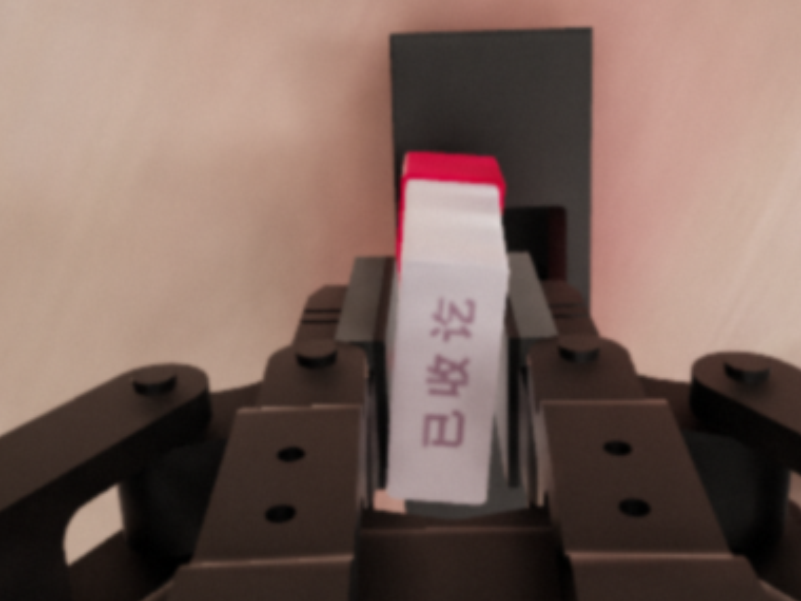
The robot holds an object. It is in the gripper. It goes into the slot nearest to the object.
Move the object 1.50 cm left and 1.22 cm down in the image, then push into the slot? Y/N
No. That move goes the wrong way. Swing the object's tail end 5° up in the image, pivoting on its leading end. Turn it 6° counterclockwise, as seen from its tail end. Shift the object 1.50 cm right and 1.22 cm down in the image. Then guide it straight in.
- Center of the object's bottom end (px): (442, 249)
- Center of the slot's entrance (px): (517, 306)
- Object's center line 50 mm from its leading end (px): (445, 346)
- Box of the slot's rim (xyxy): [466, 205, 566, 402]
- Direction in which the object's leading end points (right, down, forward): [0.03, -0.27, 0.96]
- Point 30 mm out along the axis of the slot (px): (533, 352)
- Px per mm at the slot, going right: 5.0
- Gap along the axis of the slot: 0.34 cm
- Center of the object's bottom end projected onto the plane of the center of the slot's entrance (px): (442, 246)
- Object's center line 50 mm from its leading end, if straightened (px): (447, 319)
